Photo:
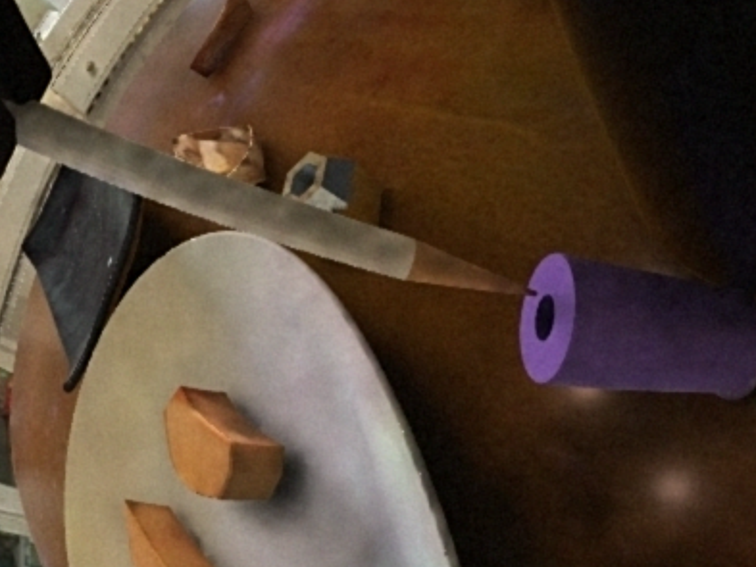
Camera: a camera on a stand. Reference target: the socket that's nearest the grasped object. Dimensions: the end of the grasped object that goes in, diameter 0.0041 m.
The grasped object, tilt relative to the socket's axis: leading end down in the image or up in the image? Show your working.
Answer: Leading end at [536, 294]
50 mm back along its center line: [206, 193]
If it were straight, that would be at [207, 223]
The difference has a component of 26.8 px up in the image
At about 7.95 px/mm, that's 26.8 / 7.95 = 3.4 mm
Its tail end leans asin(3.4 / 50) = 4° that way, so its leading end points down in the image
Final answer: Down
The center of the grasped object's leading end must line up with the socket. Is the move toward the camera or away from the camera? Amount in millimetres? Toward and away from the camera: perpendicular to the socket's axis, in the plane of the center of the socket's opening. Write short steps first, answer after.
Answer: Leading end at [536, 294], socket at [544, 317]
Gap along the axis ≈ 1.8 mm
Pushed straight in, it lands at [547, 295]
Its miss has a component of 0.7 px away from the camera
Scale that way ≈ 2.57 px/mm
Offset = 0.7 / 2.57 = 0.3 mm
Final answer: Toward, 0.3 mm
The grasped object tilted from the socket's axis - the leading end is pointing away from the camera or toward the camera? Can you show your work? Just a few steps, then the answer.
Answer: If it were straight, the grasped object would be seen about 68° from end-on
It's seen about 61° from end-on
Its tail end leans 68 - 61 = 7° toward the camera, so its leading end points away from the camera
Final answer: Away
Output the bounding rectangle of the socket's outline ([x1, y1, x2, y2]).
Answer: [535, 294, 554, 341]
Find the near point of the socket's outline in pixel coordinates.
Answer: [554, 319]
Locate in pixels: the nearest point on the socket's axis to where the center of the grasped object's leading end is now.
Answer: [533, 316]
